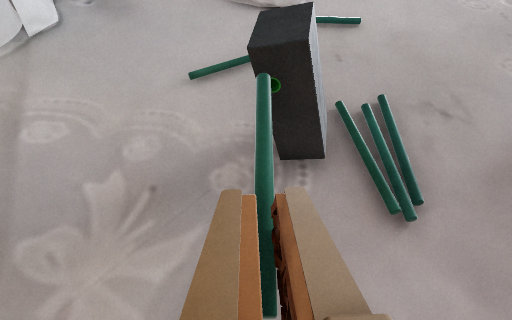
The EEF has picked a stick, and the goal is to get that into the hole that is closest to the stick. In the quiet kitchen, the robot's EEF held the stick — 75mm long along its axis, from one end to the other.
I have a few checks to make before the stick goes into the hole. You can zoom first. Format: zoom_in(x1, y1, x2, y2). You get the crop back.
zoom_in(160, 0, 350, 190)
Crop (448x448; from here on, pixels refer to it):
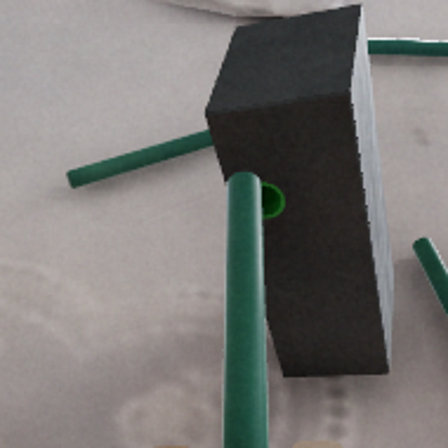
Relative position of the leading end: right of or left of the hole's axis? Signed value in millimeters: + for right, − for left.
-4
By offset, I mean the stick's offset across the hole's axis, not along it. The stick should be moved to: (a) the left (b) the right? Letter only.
b
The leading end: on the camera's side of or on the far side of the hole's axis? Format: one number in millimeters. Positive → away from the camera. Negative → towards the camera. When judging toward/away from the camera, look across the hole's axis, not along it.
-12
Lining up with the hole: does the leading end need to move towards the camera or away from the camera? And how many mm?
12 mm away
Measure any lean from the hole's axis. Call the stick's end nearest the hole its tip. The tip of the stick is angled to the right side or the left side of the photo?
It is angled to the left side.
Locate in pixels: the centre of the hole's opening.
(263, 200)
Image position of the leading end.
(243, 184)
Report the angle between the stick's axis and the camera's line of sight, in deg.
37
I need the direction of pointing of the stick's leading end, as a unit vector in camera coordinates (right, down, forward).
[0.01, -0.79, 0.62]
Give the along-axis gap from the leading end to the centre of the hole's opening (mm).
13
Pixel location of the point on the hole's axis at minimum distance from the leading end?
(251, 251)
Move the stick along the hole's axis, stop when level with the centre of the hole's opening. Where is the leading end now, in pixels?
(257, 134)
